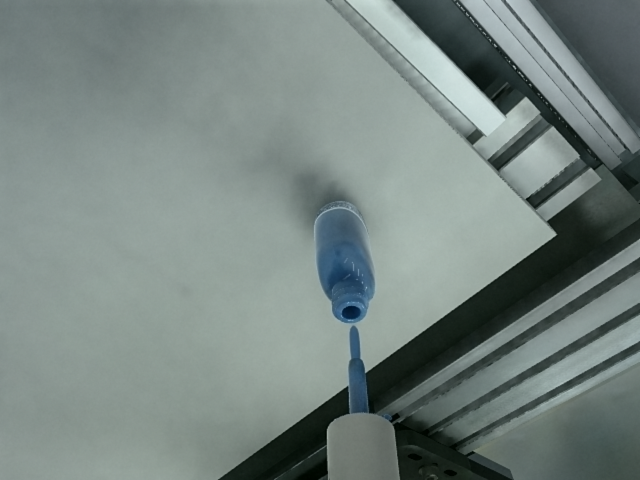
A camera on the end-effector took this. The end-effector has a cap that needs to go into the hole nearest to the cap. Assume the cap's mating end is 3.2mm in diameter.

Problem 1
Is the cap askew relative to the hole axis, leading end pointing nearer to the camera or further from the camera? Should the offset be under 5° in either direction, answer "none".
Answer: none

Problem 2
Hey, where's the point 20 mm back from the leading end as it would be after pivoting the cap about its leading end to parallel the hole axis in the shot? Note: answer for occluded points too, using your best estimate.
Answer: (360, 381)

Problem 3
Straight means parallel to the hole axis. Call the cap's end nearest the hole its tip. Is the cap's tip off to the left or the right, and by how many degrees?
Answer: The right, 2°

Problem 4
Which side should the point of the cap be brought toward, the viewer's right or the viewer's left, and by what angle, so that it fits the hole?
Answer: The viewer's left, 2°

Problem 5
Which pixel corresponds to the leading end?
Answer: (353, 326)

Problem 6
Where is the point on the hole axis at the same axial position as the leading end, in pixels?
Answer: (353, 336)

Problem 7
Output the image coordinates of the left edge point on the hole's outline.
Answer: (341, 313)

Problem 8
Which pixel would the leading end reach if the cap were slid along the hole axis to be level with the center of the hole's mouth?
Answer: (350, 303)

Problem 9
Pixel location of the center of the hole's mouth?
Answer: (351, 312)

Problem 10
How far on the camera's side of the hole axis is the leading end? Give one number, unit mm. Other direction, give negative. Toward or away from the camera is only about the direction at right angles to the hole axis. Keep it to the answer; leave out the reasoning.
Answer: 4.2

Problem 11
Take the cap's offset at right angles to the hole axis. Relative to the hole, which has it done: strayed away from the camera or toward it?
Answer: toward

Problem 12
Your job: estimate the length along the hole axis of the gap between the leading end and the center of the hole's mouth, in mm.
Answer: 10.2 mm
